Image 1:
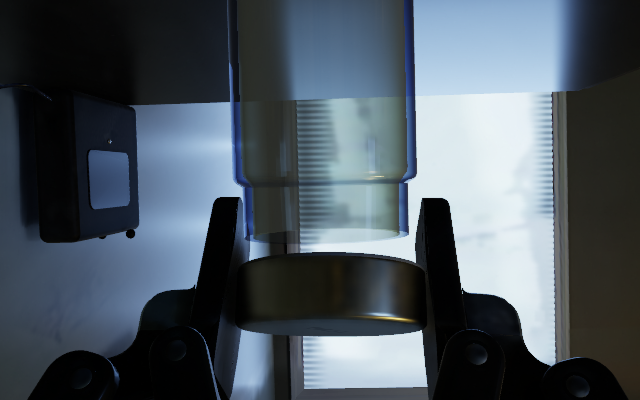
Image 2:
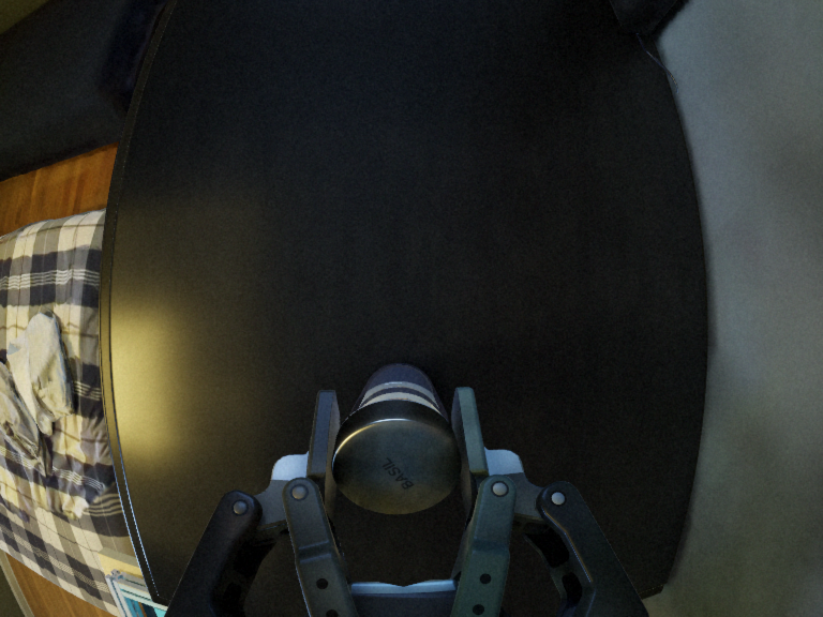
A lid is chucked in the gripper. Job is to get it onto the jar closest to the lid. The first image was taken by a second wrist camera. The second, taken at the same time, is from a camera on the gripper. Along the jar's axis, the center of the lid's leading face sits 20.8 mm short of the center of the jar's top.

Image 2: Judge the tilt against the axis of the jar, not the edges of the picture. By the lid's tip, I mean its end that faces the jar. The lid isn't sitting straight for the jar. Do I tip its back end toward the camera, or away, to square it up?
Toward

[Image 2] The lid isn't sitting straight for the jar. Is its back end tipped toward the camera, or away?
Away

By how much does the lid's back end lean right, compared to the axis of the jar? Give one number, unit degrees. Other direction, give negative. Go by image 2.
2

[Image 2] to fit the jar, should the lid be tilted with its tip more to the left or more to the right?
right
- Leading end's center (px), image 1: (330, 271)
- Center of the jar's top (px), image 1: (325, 185)
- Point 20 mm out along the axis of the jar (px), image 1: (327, 268)
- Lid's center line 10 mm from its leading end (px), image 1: (330, 313)
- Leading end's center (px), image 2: (396, 449)
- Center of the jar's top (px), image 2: (398, 432)
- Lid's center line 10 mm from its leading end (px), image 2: (396, 466)
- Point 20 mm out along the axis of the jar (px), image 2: (398, 447)
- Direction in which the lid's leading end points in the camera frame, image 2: [-0.05, -0.30, 0.95]
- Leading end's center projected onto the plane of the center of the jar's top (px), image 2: (396, 433)
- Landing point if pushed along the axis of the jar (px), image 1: (328, 185)

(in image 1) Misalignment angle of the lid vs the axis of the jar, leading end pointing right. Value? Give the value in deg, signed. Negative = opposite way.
2

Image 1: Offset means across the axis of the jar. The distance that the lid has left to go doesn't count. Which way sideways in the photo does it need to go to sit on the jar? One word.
left
